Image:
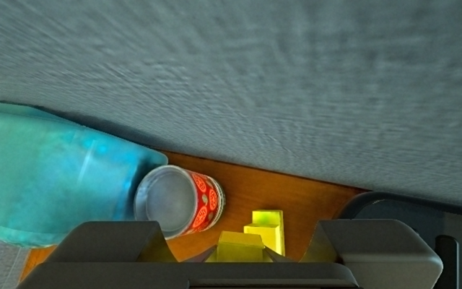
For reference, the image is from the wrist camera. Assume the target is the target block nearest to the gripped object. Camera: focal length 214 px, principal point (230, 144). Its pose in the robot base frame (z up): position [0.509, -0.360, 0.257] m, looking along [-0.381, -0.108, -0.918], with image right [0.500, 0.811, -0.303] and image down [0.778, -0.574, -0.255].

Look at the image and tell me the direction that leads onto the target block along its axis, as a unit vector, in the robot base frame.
[0.00, 0.00, -1.00]
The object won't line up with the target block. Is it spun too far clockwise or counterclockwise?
It's spun 7° too far clockwise.
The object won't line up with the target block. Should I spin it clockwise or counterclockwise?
Spin it 7° counterclockwise.
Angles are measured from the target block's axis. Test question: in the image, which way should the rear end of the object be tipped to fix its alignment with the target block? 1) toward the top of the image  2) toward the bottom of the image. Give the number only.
1
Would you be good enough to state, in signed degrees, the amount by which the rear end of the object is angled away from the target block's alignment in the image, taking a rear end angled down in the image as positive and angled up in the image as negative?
+7°
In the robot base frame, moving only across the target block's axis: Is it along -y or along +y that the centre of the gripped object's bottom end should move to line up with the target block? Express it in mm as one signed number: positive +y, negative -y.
9
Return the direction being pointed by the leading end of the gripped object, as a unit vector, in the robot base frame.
[-0.24, -0.16, -0.96]
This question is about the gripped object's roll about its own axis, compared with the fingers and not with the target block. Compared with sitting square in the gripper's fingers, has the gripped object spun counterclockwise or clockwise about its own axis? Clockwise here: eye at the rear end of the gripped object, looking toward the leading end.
Clockwise
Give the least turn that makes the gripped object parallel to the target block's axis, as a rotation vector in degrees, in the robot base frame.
[9, -14, 0]
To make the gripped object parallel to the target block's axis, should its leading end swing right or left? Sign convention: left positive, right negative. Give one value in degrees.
-15
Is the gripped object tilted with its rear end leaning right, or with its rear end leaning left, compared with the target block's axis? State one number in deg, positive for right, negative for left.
15
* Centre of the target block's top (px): (260, 245)
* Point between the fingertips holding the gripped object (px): (237, 249)
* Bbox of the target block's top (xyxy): [243, 225, 278, 267]
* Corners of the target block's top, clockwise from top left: (243, 225), (276, 226), (278, 267), (243, 264)
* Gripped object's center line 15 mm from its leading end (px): (239, 260)
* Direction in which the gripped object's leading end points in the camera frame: [0.04, 0.15, 0.99]
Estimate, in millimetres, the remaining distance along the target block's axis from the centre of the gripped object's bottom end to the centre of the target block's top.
Can't tell exactly when looking along the axis: roughly 15 to 37 mm. A look from the side would settle it.
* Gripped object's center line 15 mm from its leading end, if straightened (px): (233, 257)
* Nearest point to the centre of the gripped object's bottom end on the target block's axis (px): (252, 253)
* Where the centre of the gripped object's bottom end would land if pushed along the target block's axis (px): (248, 245)
